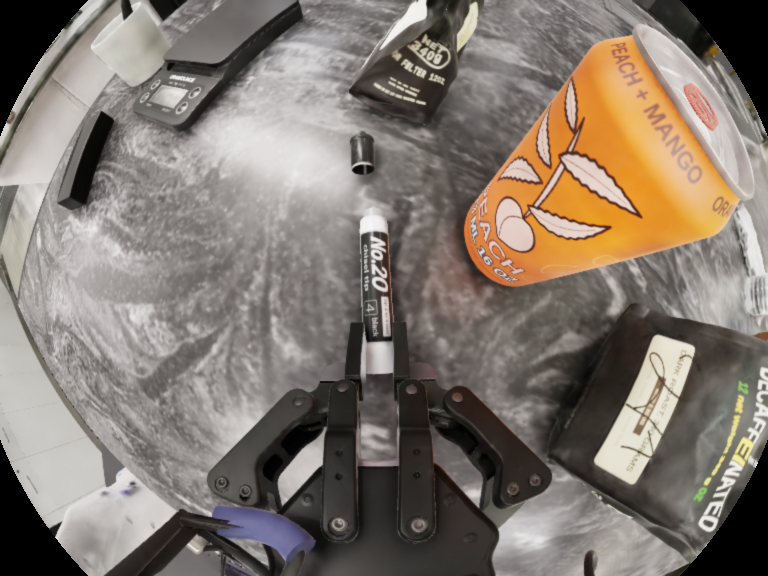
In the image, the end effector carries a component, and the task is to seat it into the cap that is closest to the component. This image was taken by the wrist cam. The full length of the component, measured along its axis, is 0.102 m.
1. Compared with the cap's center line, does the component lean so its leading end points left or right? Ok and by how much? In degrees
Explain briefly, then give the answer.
Leading end at x=373, y=206
50 mm back along its center line: x=376, y=282
If it were straight, that would be at x=377, y=283
The difference has a component of 1.3 px left
At about 1.68 px/mm, that's 1.3 / 1.68 = 0.8 mm
Its back end leans asin(0.8 / 50) = 1° that way, so its leading end points right
Final answer: 1° right
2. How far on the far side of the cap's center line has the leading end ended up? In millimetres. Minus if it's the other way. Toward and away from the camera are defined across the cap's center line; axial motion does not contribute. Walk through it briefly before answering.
Leading end at x=373, y=206, cap at x=363, y=169
Gap along the axis ≈ 26.5 mm
Pushed straight in, it lands at x=371, y=171
Its miss has a component of 1.7 px farther from the camera
Scale that way ≈ 0.72 px/mm
Offset = 1.7 / 0.72 = 2.4 mm
Final answer: 2.4
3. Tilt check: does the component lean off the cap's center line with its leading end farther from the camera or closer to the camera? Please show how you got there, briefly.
If it were straight, the component would be seen about 68° from end-on
It's seen about 61° from end-on
Its back end leans 68 - 61 = 7° closer to the camera, so its leading end points farther from the camera
Final answer: Farther
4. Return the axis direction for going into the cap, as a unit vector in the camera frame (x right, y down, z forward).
[-0.06, -0.99, 0.10]
